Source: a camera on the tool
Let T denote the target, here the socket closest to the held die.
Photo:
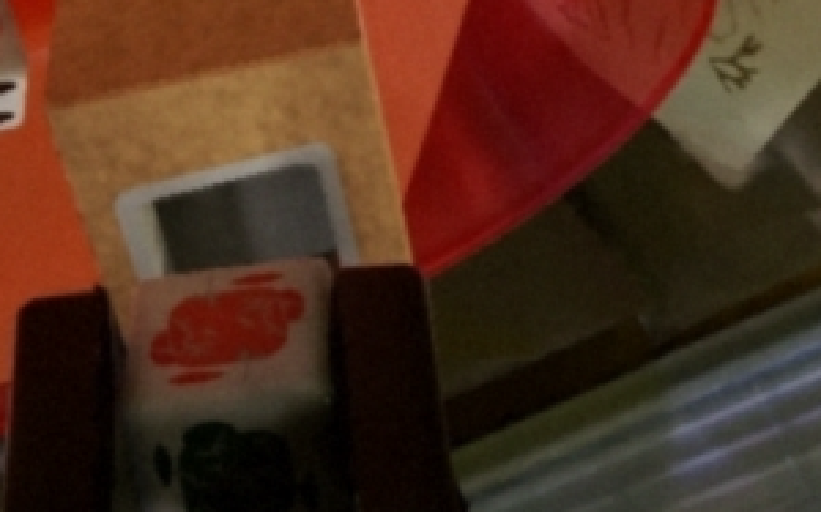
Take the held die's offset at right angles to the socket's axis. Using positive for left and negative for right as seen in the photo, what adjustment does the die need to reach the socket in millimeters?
-0.7 mm
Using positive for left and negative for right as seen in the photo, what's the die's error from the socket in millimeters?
+0.7 mm
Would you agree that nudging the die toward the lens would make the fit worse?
Yes
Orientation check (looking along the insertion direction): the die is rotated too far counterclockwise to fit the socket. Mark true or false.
False
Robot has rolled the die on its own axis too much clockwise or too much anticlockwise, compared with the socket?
clockwise
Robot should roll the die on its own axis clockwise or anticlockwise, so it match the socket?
anticlockwise
